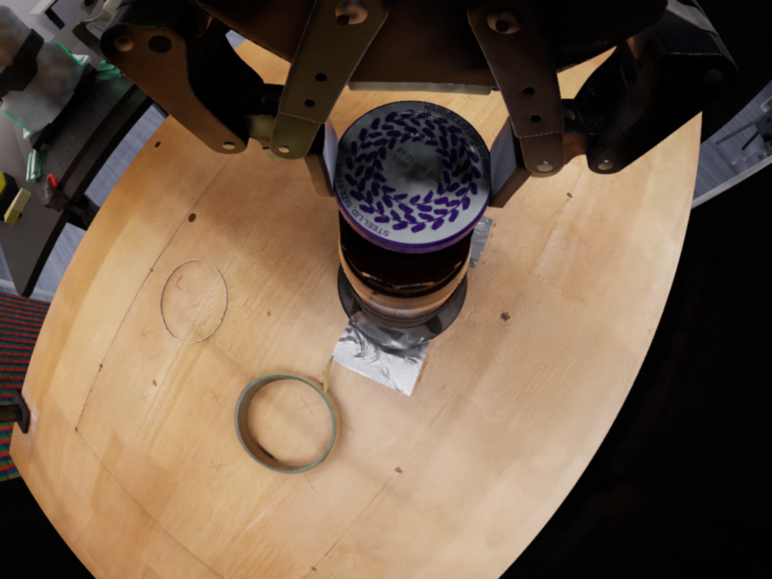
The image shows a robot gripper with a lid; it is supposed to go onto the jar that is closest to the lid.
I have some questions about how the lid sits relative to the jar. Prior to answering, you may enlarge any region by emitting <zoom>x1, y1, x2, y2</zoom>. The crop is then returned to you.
<zoom>270, 100, 540, 370</zoom>
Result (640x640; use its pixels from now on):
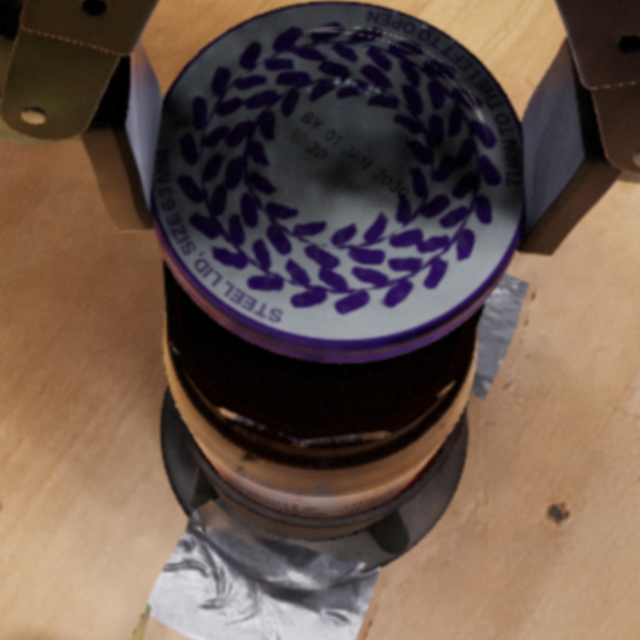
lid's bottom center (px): (338, 177)
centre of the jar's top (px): (323, 280)
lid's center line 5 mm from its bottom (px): (339, 166)
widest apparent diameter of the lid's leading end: 375 px
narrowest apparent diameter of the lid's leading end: 339 px
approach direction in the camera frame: [0.04, 0.18, 0.98]
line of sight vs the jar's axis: 22°
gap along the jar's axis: 12.5 mm
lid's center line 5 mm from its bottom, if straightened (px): (339, 163)
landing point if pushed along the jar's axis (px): (336, 209)

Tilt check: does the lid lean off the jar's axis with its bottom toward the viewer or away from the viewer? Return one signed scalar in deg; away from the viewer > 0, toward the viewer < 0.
+6

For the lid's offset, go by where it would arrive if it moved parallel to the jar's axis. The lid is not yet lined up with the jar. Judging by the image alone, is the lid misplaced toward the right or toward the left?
Toward the right

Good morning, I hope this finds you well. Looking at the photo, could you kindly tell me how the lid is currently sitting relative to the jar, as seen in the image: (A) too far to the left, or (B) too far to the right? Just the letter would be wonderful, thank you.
B

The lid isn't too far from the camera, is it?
Yes, it is.

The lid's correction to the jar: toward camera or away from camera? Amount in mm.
Toward camera, 14.8 mm.
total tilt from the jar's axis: 6°
